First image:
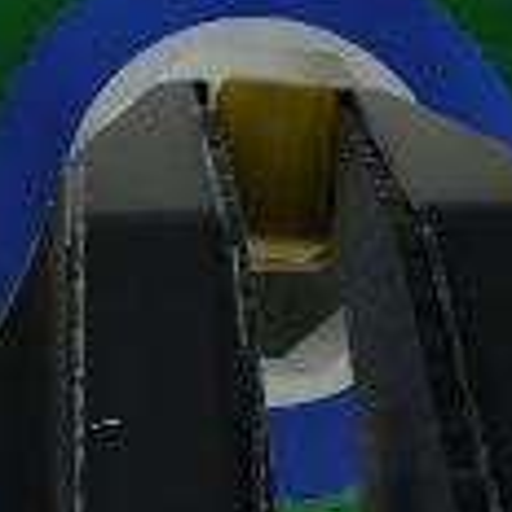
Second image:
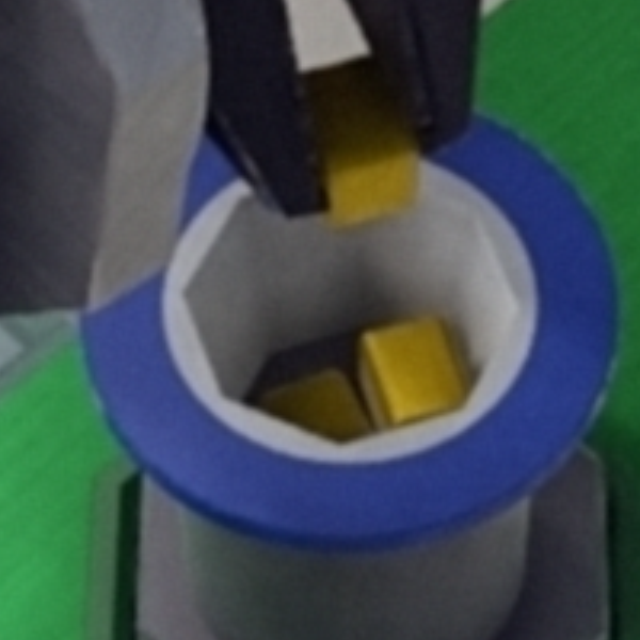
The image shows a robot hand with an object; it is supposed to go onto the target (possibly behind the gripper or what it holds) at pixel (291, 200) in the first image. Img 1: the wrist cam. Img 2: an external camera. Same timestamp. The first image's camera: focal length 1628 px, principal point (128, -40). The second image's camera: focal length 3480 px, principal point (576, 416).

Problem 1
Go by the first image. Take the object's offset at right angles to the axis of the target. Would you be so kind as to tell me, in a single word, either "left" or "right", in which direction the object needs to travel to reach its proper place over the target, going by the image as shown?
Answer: right

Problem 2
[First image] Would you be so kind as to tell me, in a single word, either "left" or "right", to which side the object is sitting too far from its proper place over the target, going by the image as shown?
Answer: left

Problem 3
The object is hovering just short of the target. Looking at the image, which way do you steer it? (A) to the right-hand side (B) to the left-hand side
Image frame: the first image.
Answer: A

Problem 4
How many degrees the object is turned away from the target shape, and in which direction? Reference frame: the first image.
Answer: 6° clockwise

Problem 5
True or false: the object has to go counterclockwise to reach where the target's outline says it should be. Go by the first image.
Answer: True.

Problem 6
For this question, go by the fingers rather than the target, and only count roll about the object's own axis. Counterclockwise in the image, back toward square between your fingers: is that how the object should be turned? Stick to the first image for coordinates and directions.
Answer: Yes

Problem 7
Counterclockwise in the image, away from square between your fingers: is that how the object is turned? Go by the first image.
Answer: No

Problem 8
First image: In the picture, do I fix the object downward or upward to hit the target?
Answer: Fix it upward in the picture.

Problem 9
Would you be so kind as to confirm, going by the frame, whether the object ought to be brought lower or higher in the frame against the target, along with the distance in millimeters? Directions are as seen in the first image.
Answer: Higher, 3.2 mm

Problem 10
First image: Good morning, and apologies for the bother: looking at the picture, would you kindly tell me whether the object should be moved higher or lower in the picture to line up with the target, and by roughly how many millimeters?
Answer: Higher, by 3.2 mm
